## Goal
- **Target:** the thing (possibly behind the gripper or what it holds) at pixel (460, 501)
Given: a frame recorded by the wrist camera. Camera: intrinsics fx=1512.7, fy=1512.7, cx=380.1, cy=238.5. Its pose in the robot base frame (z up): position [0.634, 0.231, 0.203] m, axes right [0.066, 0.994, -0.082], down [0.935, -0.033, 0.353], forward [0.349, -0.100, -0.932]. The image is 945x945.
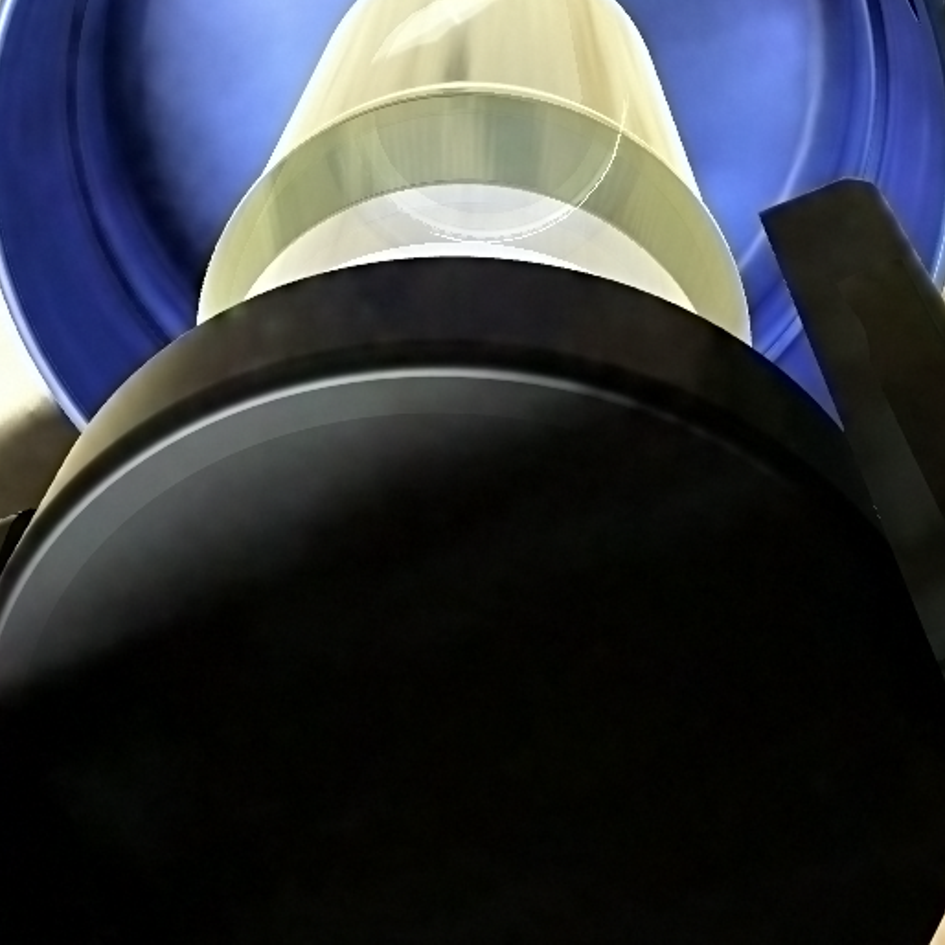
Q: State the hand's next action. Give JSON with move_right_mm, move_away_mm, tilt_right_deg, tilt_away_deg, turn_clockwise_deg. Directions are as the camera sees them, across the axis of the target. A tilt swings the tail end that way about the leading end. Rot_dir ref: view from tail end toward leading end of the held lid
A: {"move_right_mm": -0.7, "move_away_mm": 4.0, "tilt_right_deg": 1, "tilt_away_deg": 0, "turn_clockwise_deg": 0}
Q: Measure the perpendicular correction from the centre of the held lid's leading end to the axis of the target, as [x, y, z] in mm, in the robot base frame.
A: [3.9, -1.1, 0.0]
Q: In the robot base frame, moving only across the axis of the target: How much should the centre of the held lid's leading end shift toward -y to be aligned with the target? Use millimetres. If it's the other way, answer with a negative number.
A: 1.1
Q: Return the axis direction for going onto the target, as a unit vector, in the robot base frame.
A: [0.00, 0.00, -1.00]
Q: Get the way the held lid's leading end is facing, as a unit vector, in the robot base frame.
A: [0.00, 0.01, -1.00]
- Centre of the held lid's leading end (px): (462, 667)
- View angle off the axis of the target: 30.6 degrees
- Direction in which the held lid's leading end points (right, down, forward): [0.09, -0.36, 0.93]
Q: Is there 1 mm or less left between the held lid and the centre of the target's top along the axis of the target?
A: No
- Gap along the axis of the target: 24.8 mm
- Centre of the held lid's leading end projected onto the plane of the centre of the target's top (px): (473, 453)
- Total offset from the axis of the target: 4.1 mm
